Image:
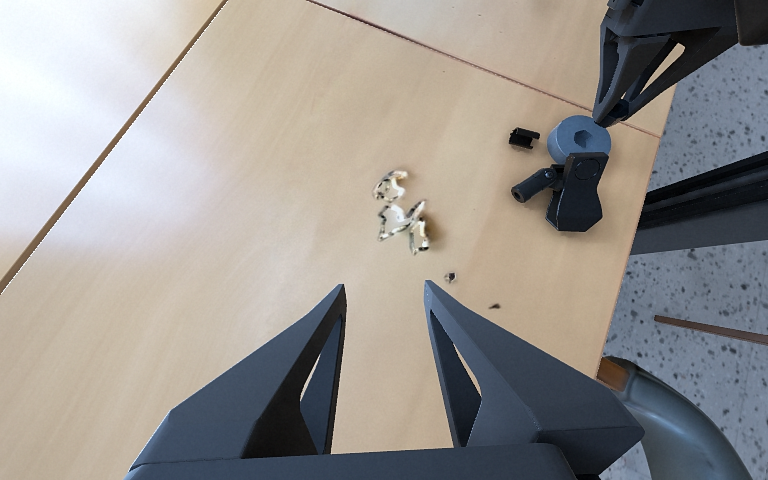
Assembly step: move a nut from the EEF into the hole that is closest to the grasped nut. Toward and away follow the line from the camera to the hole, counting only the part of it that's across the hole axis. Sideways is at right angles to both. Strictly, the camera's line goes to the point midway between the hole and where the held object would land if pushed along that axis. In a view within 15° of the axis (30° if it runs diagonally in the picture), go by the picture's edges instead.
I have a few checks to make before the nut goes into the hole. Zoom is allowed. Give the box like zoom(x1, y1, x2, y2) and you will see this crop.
zoom(540, 80, 650, 190)
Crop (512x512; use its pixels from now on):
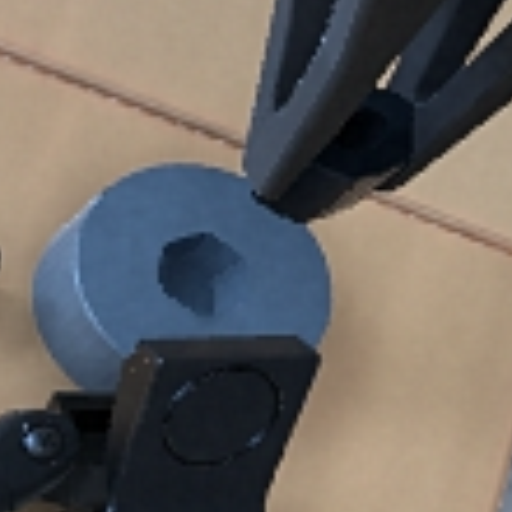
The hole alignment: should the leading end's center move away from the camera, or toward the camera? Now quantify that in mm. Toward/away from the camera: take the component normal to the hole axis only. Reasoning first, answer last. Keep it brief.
Leading end at (305, 179), hole at (204, 274)
Gap along the axis ≈ 30.9 mm
Pushed straight in, it lands at (184, 269)
Its miss has a component of 10.8 px toward the camera
Scale that way ≈ 3.6 px/mm
Offset = 10.8 / 3.6 = 3.0 mm
=> 3.0 mm away
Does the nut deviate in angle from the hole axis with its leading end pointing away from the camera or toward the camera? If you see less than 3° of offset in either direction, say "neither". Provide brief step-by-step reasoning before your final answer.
If it were straight, the nut would be seen about 54° from end-on
It's seen about 41° from end-on
Its rear end leans 54 - 41 = 13° toward the camera, so its leading end points away from the camera
=> Away
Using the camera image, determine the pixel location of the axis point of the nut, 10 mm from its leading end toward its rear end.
(339, 149)
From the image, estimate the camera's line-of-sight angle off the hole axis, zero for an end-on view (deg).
50
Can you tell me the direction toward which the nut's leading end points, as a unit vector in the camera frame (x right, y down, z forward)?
[0.24, 0.12, 0.96]
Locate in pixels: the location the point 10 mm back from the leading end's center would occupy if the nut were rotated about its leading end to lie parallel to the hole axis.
(351, 145)
